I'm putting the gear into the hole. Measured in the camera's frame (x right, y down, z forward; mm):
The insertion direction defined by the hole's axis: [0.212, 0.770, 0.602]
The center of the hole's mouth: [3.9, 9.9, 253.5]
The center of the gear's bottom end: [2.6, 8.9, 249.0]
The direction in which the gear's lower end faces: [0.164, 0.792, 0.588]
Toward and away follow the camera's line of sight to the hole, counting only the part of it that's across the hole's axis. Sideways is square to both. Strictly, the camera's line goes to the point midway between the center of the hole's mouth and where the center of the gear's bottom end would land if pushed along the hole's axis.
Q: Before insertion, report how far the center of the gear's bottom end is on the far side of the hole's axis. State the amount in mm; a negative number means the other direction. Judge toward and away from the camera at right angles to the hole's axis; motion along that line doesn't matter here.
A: -3
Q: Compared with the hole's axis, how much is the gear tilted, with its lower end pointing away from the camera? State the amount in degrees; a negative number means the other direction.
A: -1
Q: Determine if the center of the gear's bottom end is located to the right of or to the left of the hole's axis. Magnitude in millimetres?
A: 1 mm left
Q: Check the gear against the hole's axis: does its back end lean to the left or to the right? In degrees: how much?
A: 3° right
